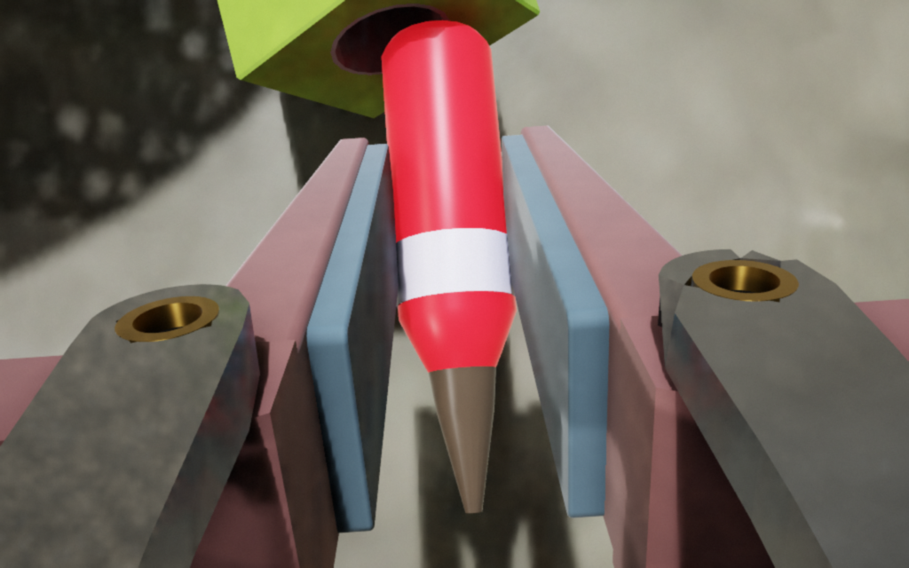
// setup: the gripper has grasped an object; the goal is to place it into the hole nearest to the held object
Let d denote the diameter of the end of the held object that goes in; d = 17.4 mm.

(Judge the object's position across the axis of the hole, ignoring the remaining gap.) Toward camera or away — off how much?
0.7 mm away from the camera.

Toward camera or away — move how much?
0.7 mm toward the camera.

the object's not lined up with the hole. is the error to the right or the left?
to the right

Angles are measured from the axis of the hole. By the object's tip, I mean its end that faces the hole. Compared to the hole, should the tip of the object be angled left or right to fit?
Left.
